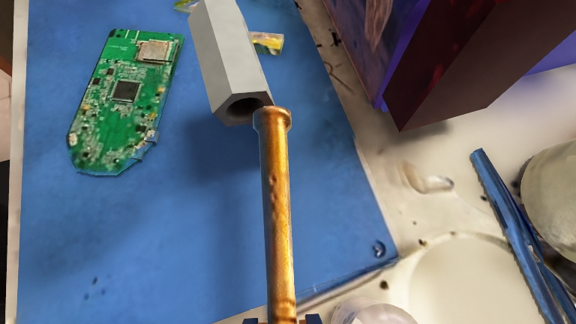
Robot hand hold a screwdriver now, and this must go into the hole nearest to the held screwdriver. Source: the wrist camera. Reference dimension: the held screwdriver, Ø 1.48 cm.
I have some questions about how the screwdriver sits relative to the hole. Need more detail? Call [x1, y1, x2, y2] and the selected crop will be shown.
[170, 70, 360, 260]
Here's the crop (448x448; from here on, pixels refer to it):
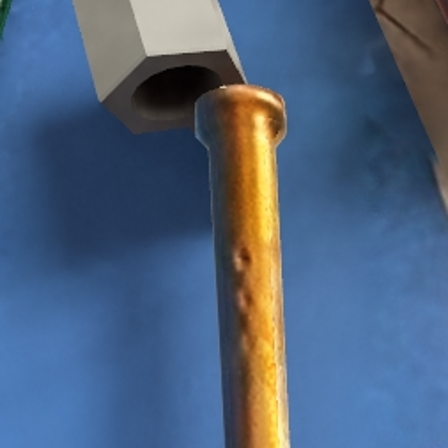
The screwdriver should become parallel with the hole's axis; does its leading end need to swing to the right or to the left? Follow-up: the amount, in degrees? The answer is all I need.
left, 15 degrees
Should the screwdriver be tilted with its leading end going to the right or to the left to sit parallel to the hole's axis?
left
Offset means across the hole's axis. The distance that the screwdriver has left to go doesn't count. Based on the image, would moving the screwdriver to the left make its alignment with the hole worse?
No
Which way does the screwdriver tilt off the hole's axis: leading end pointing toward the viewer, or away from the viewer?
toward
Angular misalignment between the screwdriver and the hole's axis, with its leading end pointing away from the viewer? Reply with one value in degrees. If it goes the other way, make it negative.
-5
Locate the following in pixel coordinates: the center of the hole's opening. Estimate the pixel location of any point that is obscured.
(177, 94)
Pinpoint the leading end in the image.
(239, 98)
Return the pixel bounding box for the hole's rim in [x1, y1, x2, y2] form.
[131, 65, 222, 120]
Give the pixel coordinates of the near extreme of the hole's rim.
(166, 68)
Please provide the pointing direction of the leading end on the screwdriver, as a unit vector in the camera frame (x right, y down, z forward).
[-0.06, -0.96, 0.27]
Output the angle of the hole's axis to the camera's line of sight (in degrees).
58 degrees
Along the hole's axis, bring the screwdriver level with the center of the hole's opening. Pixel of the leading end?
(232, 79)
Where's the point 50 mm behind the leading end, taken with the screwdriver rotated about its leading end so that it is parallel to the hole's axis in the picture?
(341, 388)
